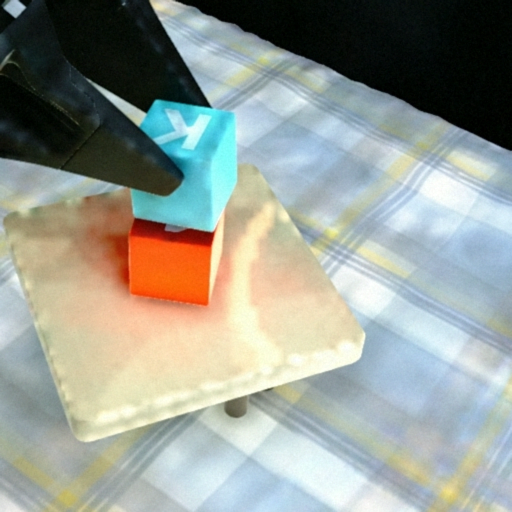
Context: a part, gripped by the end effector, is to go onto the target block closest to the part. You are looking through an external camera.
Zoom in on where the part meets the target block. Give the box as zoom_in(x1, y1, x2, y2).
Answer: zoom_in(100, 70, 290, 260)
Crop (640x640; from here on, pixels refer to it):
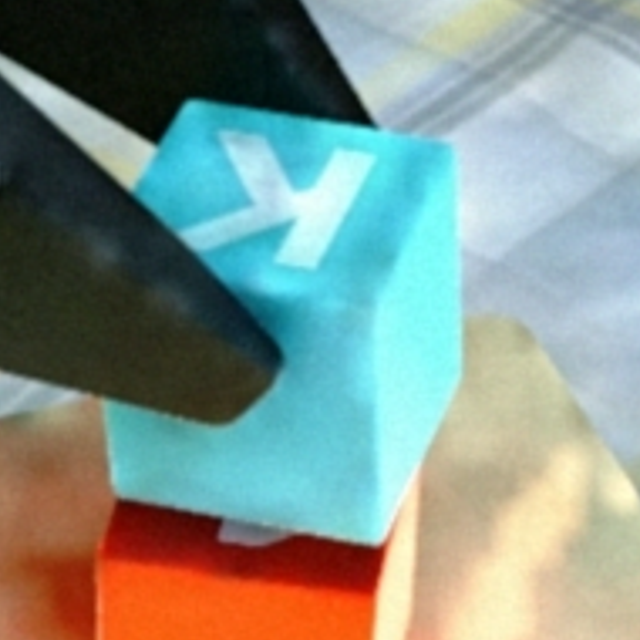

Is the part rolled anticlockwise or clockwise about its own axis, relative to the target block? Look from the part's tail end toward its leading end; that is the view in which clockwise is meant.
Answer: Clockwise

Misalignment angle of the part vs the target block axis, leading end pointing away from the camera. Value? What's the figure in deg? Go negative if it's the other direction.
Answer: -1

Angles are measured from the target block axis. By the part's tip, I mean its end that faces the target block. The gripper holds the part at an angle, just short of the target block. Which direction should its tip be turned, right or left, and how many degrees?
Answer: Left, 4 degrees

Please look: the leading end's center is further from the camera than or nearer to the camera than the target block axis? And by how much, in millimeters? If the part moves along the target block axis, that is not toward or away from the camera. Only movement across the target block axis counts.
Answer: Further, 3.0 mm

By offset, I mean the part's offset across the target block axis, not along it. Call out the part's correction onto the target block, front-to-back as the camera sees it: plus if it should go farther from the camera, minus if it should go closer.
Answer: -3.0 mm

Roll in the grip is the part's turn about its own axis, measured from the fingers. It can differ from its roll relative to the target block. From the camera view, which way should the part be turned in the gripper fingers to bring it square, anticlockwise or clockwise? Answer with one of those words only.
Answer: clockwise

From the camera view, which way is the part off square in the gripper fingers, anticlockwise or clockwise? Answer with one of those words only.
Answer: anticlockwise

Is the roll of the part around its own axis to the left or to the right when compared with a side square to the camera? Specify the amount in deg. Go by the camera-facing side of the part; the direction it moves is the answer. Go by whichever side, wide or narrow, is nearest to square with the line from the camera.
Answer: Left, 21°

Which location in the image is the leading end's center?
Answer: [291, 435]

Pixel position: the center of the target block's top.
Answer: [263, 482]

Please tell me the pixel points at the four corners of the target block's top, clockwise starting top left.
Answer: [155, 373], [424, 412], [378, 598], [92, 556]

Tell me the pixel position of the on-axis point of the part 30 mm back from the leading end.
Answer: [275, 202]

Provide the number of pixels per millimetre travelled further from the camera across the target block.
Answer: 6.4

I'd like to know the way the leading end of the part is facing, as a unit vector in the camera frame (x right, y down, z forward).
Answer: [0.00, 0.73, 0.69]

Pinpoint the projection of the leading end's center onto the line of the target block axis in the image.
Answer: [263, 453]

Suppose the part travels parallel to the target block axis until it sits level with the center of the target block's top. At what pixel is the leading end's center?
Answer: [290, 464]
